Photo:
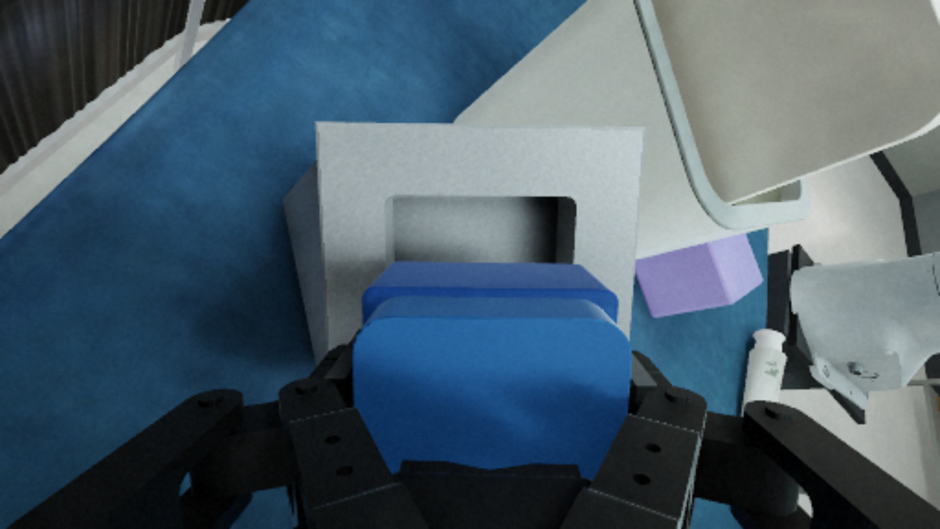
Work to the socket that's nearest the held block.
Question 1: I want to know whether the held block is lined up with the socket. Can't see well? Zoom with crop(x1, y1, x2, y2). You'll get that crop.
crop(140, 10, 620, 490)
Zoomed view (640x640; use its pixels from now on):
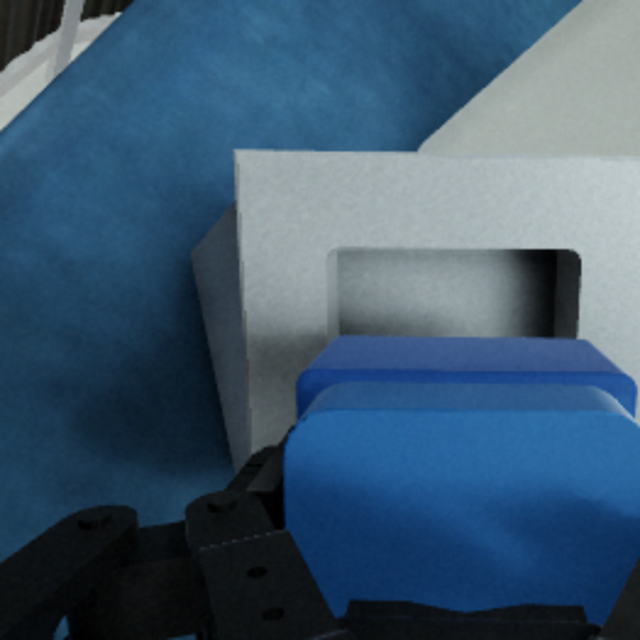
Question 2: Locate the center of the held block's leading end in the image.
(460, 463)
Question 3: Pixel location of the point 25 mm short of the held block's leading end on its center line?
(462, 506)
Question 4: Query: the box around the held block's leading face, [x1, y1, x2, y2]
[329, 334, 596, 583]
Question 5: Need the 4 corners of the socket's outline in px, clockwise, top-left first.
(325, 247), (582, 249), (569, 487), (331, 490)
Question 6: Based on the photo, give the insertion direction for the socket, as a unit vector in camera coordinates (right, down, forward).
[-0.05, -0.20, 0.98]
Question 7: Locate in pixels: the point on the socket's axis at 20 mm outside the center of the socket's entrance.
(459, 393)
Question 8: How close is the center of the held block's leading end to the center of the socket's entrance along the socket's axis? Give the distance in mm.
Hard to tell from this far: about 8 to 27 mm. A closer look would settle it.
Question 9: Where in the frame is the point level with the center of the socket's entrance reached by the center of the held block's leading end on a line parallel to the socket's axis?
(454, 438)
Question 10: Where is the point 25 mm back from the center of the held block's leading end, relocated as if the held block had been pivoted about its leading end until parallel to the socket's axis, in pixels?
(469, 508)
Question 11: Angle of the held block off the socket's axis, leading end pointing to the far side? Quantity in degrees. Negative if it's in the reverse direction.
2
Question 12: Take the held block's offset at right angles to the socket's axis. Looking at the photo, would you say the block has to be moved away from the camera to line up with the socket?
No
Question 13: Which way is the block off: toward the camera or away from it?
Away from the camera, 18 mm.
